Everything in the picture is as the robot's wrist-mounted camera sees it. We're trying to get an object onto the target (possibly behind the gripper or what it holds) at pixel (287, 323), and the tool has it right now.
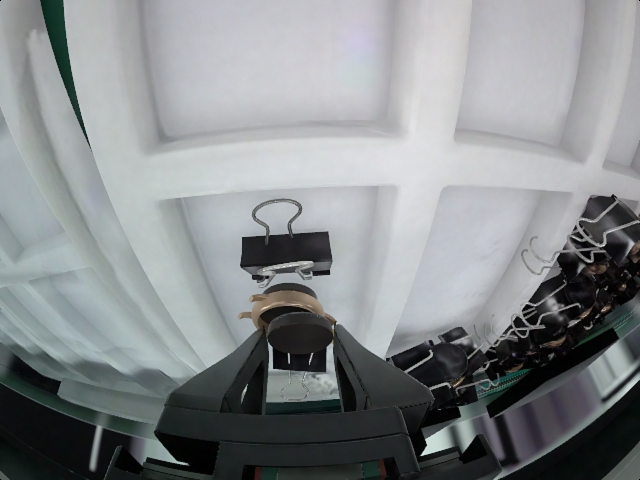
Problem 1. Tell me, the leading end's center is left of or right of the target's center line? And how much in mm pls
Right, 7 mm
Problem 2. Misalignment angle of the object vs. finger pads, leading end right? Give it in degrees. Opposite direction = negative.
0
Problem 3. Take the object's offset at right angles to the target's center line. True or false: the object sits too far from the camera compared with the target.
False
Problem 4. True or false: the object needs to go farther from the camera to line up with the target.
True
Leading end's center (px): (300, 329)
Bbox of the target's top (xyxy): [253, 303, 322, 340]
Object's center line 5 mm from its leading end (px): (300, 337)
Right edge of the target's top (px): (322, 323)
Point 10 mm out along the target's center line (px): (288, 339)
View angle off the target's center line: 57°
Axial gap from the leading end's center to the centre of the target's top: 7 mm
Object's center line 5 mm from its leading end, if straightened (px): (300, 337)
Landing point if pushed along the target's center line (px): (299, 318)
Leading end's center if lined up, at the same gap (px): (287, 334)
